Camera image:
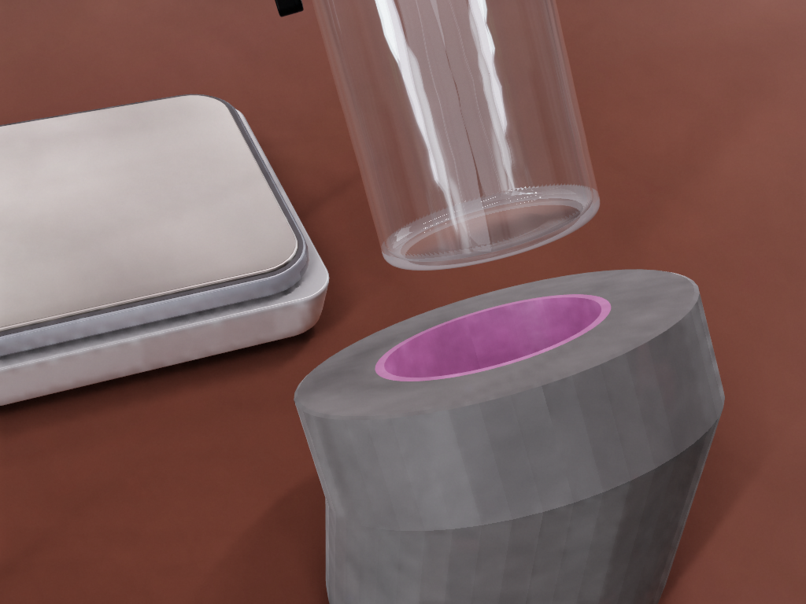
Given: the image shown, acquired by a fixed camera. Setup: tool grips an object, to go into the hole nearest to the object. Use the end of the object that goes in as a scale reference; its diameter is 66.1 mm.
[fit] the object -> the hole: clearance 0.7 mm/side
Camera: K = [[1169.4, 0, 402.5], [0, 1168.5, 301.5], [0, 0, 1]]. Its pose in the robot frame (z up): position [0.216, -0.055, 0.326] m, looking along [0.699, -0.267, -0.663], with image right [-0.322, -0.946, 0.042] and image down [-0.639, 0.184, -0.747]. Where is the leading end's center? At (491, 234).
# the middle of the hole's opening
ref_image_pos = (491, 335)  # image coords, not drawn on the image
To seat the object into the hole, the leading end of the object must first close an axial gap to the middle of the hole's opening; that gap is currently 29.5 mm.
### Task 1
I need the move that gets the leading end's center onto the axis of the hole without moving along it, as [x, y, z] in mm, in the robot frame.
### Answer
[0.5, 8.2, -1.8]
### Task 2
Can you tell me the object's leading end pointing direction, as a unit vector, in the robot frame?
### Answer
[-0.48, -0.14, -0.86]
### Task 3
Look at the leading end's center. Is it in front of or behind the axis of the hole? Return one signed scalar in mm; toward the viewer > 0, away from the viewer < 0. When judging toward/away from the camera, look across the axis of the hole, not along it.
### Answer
-1.3
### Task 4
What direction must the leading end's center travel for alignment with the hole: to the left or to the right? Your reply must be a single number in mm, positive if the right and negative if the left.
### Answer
-8.3
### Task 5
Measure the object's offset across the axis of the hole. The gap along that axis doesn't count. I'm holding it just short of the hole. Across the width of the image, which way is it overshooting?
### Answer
To the right.
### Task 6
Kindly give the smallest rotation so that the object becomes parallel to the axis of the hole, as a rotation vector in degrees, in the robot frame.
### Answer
[0, 5, -1]
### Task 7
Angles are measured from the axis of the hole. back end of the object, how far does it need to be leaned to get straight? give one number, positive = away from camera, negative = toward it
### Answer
+4°
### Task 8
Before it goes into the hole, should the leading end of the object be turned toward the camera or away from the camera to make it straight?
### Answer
toward
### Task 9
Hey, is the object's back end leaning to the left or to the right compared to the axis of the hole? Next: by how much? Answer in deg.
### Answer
1° right
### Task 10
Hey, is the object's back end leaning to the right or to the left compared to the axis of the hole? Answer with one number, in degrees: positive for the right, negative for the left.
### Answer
+1
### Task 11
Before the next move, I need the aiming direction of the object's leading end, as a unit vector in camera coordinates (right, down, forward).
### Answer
[0.26, 0.93, 0.27]
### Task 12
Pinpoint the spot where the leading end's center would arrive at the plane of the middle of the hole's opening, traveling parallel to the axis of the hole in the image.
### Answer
(517, 326)
